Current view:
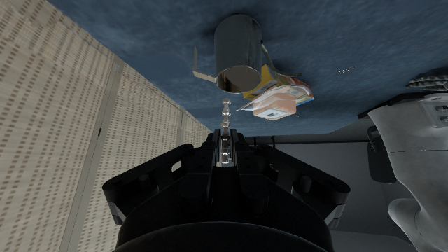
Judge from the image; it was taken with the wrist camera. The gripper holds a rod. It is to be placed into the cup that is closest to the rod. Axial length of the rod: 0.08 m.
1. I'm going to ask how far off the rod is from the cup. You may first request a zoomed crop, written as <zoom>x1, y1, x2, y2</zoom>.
<zoom>150, 20, 290, 160</zoom>
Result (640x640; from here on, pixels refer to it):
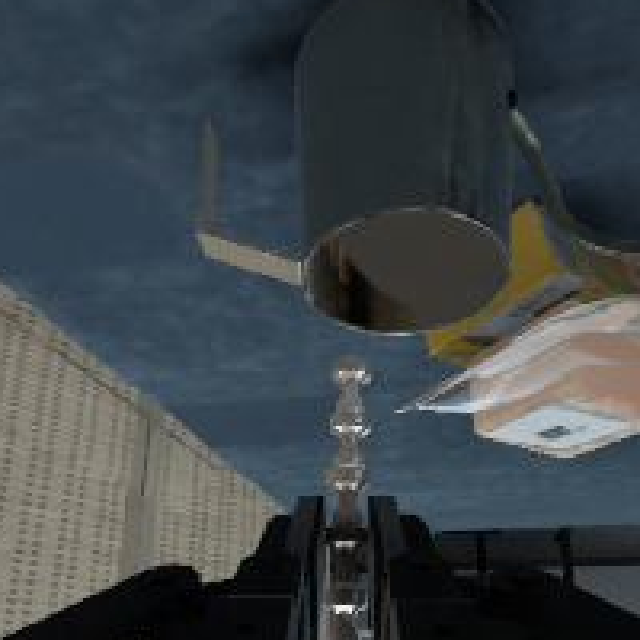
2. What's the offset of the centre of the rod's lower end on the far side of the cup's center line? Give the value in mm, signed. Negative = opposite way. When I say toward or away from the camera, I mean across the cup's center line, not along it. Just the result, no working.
-9.4
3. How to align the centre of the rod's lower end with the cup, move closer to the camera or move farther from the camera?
Farther
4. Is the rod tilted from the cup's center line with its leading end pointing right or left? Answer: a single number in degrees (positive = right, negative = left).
1
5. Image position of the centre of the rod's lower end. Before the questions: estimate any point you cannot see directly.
[351, 364]
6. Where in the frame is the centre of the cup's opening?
[404, 282]
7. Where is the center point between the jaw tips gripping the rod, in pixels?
[346, 542]
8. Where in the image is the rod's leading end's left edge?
[331, 364]
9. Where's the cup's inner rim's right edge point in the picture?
[506, 278]
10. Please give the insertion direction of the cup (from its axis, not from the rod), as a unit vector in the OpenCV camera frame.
[0.00, -0.96, 0.28]
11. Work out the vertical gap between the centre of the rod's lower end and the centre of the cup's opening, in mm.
32.9
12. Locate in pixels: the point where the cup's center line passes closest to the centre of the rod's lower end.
[407, 377]
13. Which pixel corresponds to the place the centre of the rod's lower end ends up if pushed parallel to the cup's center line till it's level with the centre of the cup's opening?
[351, 265]
